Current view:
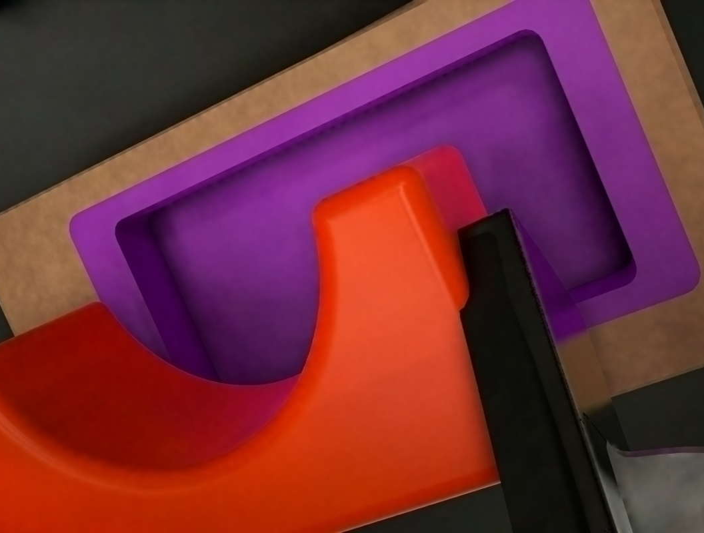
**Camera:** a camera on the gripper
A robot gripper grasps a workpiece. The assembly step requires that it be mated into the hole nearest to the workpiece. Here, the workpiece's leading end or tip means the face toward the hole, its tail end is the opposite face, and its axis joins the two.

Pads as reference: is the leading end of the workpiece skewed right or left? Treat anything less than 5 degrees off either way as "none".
none

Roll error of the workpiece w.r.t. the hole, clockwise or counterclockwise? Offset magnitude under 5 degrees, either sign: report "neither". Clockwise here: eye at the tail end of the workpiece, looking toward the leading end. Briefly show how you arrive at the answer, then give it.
Across its leading end, its midline runs from (234,238) to (330,449)
Matched to the hole, that would run from (234,238) to (330,449)
So it's rolled about 0°
Final answer: neither

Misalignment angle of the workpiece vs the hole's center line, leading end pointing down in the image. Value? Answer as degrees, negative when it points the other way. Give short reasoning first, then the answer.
Leading end at (282,344)
20 mm back along its center line: (222,397)
If it were straight, that would be at (222,394)
The difference has a component of 2.6 px down in the image
At about 9.07 px/mm, that's 2.6 / 9.07 = 0.3 mm
Its tail end leans asin(0.3 / 20) = 1° that way, so its leading end points up in the image
Final answer: -1

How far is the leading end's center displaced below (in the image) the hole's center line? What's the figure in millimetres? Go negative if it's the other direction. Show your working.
Leading end at (282,344), hole at (356,250)
Gap along the axis ≈ 13.6 mm
Pushed straight in, it lands at (313,319)
Its miss has a component of 71.6 px down in the image
Scale that way ≈ 7.06 px/mm
Offset = 71.6 / 7.06 = 10.1 mm
Final answer: +10.1
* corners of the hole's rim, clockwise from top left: (109,224), (535,23), (642,279), (207,438)
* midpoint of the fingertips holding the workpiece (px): (239,344)
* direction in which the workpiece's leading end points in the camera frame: [0.26, -0.20, 0.95]
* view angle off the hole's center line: 17 degrees
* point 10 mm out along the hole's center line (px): (337,263)
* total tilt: 1 degree
